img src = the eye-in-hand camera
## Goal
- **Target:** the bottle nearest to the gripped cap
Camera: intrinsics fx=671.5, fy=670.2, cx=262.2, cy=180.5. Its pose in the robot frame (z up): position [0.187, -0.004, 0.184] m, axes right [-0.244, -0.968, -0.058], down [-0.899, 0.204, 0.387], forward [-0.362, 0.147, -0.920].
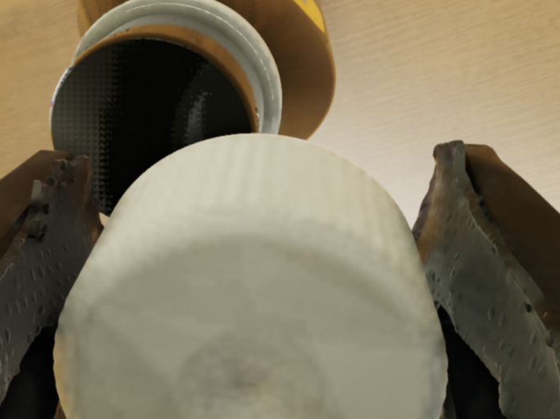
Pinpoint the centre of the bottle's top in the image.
(151, 140)
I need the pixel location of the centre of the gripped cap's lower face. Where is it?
(257, 283)
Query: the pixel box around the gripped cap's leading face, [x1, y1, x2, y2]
[99, 132, 418, 409]
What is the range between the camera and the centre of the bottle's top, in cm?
8.1 cm
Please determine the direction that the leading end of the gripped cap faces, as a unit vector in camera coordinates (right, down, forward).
[0.04, -0.39, 0.92]
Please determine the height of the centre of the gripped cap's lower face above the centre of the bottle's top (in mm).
19.1
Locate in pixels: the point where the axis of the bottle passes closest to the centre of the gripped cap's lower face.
(107, 208)
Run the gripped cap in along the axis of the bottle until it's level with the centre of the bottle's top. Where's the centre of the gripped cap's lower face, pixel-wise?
(268, 200)
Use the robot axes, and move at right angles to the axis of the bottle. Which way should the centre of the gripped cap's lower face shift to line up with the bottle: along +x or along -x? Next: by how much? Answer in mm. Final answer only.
10.7 mm +x
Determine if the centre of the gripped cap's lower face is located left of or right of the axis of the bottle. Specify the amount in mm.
15.6 mm right
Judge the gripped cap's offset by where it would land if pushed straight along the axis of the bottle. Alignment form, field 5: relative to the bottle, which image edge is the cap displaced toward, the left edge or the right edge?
Right edge
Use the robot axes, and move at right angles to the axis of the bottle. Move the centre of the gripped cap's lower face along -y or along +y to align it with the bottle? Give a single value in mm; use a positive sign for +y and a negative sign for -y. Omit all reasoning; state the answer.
11.6
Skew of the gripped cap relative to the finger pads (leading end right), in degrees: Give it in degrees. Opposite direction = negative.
2
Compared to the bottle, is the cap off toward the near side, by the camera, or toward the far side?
Toward the far side, 2.5 mm.
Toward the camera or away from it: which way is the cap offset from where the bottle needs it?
Away
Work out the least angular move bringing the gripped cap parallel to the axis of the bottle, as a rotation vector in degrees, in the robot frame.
[-1, 0, 0]
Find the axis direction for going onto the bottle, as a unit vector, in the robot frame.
[0.00, 0.00, -1.00]
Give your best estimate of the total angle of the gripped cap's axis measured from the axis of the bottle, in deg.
1
